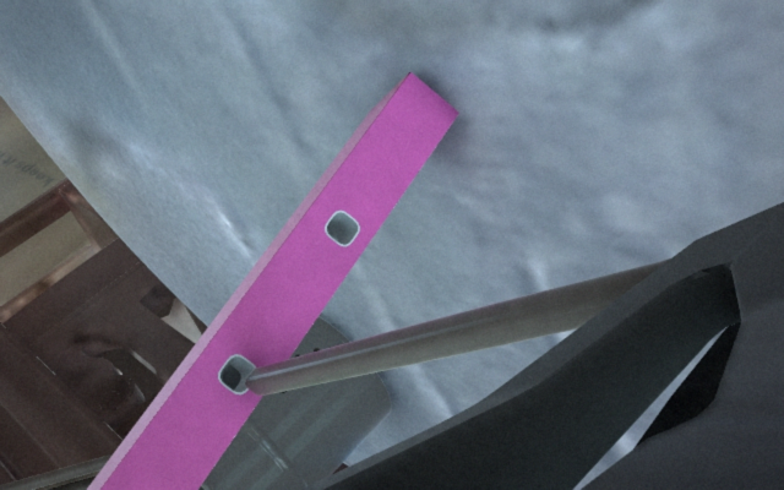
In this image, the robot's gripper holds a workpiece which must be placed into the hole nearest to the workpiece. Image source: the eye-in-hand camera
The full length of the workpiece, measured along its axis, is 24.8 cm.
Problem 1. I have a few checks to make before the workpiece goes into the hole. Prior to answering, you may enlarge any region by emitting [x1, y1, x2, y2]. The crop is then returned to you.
[160, 310, 290, 440]
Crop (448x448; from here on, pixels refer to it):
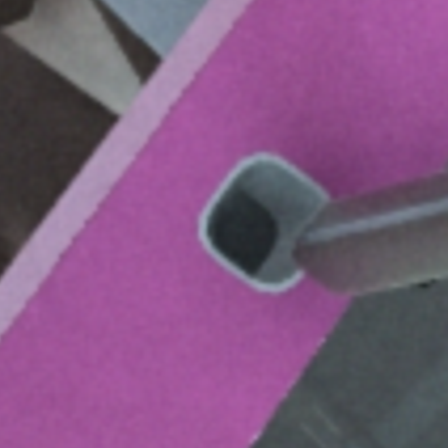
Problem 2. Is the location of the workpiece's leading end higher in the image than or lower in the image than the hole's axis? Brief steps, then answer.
Leading end at (334,249), hole at (268,222)
Gap along the axis ≈ 3.4 mm
Pushed straight in, it lands at (323,252)
Its miss has a component of 28.5 px down in the image
Scale that way ≈ 14.68 px/mm
Offset = 28.5 / 14.68 = 1.9 mm
Answer: lower
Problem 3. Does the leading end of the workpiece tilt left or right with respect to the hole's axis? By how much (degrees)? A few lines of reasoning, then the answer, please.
Leading end at (334,249)
10 mm back along its center line: (391,235)
If it were straight, that would be at (369,240)
The difference has a component of 21.9 px right
At about 15.05 px/mm, that's 21.9 / 15.05 = 1.5 mm
Its tail end leans asin(1.5 / 10) = 9° that way, so its leading end points left
Answer: left, 9°
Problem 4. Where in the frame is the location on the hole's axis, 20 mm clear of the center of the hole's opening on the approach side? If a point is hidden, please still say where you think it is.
(334,201)
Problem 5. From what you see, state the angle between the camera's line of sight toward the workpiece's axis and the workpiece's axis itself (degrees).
22°
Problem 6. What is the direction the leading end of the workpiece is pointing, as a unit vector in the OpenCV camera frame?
[-0.50, 0.22, 0.84]
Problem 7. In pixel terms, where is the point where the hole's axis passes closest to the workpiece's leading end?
(278,219)
